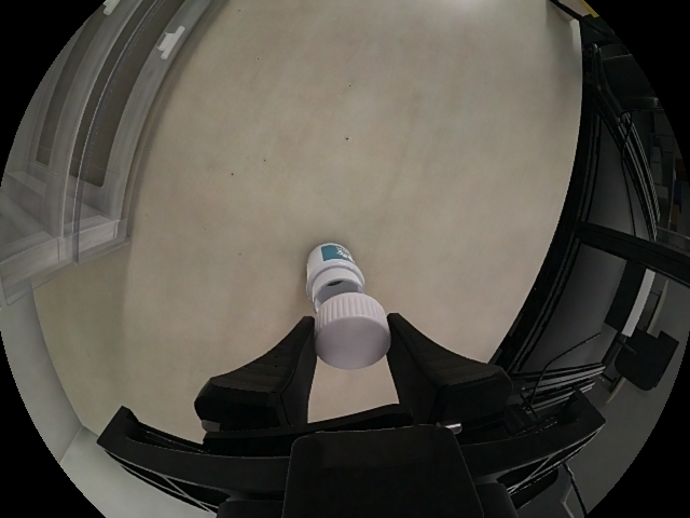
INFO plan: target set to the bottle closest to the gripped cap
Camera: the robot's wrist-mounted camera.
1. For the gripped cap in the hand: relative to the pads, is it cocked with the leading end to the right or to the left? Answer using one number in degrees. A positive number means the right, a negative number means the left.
-2
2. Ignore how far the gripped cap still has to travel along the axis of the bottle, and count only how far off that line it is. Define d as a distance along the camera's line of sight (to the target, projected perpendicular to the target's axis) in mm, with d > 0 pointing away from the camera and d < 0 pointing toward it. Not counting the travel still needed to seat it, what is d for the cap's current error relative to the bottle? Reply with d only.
3.2
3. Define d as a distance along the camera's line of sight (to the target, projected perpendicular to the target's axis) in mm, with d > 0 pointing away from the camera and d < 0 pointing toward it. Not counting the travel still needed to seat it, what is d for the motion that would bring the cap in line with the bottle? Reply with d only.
-3.2
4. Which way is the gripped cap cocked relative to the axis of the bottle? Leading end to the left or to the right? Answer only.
Right
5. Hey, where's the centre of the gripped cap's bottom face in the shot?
(350, 321)
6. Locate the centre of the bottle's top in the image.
(340, 303)
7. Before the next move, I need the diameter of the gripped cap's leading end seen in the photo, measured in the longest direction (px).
70
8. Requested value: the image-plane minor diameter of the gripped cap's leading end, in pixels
54
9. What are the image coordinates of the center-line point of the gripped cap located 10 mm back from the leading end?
(351, 334)
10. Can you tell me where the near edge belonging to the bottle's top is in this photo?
(333, 279)
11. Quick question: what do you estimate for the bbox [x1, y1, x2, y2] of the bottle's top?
[313, 278, 367, 326]
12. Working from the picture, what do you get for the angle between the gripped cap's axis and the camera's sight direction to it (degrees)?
39
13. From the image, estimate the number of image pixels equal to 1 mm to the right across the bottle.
1.8
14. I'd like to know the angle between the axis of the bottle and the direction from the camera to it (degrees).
29
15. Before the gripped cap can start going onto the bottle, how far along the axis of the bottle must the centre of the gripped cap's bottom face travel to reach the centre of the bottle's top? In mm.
15.3 mm
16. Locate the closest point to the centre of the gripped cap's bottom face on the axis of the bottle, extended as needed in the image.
(344, 317)
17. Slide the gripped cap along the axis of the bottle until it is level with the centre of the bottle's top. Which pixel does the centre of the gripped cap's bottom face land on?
(345, 307)
